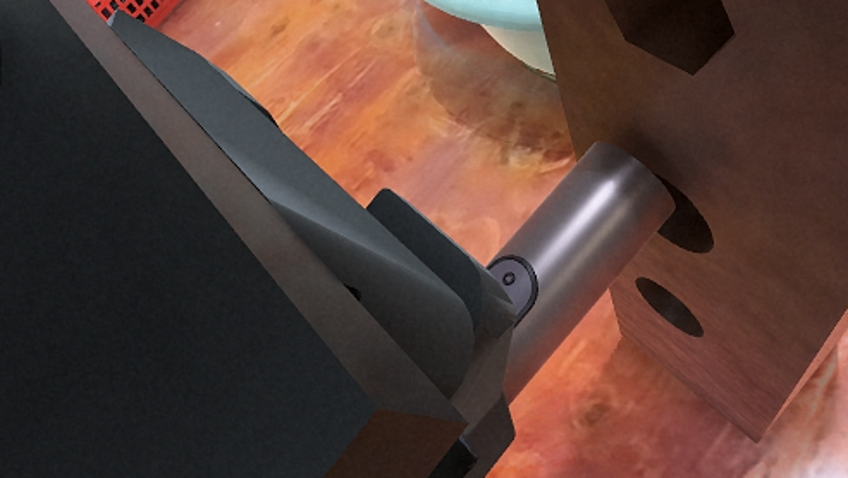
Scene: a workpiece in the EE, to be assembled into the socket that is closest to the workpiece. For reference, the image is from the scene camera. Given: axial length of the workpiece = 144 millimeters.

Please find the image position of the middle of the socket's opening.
[664, 211]

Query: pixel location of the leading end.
[633, 177]

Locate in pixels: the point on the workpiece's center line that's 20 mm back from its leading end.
[573, 246]

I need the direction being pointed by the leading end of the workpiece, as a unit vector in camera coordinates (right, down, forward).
[0.65, -0.75, 0.12]

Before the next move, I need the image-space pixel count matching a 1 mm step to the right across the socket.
4.3

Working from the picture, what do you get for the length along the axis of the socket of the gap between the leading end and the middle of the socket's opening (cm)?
0.41

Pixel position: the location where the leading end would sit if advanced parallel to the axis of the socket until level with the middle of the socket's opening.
[645, 165]

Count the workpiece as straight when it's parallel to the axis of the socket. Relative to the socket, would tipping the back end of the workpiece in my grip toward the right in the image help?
No

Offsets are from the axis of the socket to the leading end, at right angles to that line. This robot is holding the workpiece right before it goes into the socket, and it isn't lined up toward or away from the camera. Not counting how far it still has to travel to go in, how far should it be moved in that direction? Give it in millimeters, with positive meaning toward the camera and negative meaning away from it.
-11.9 mm

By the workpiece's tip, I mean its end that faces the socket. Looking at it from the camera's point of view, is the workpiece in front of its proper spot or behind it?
front

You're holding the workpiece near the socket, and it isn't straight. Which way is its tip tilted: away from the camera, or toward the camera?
toward
